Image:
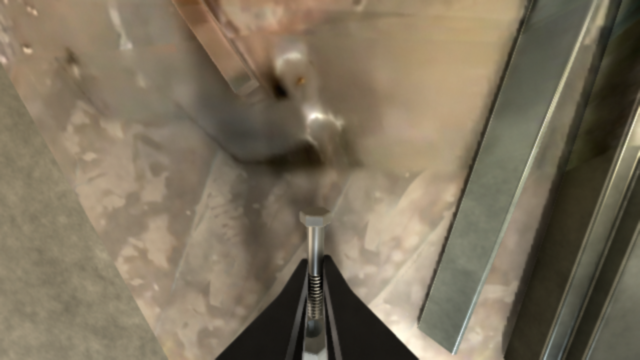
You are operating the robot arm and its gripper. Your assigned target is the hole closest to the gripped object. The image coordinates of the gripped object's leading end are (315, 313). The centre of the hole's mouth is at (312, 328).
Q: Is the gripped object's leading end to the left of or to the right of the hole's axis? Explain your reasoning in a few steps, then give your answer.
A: Leading end at (315, 313), hole at (312, 328)
Gap along the axis ≈ 8.3 mm
Pushed straight in, it lands at (317, 327)
Its miss has a component of 4.9 px right
Scale that way ≈ 1.98 px/mm
Offset = 4.9 / 1.98 = 2.5 mm
=> right

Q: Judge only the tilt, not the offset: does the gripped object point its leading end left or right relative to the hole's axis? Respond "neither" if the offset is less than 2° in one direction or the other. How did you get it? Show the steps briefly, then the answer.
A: Leading end at (315, 313)
50 mm back along its center line: (315, 219)
If it were straight, that would be at (305, 219)
The difference has a component of 9.8 px right
At about 2.17 px/mm, that's 9.8 / 2.17 = 4.5 mm
Its back end leans asin(4.5 / 50) = 5° that way, so its leading end points left
=> left

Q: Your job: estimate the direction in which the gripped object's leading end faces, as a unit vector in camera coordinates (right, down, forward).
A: [0.00, 0.98, 0.19]

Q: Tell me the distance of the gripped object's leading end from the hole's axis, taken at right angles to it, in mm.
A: 2.5 mm

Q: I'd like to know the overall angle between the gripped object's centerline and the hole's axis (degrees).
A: 5°
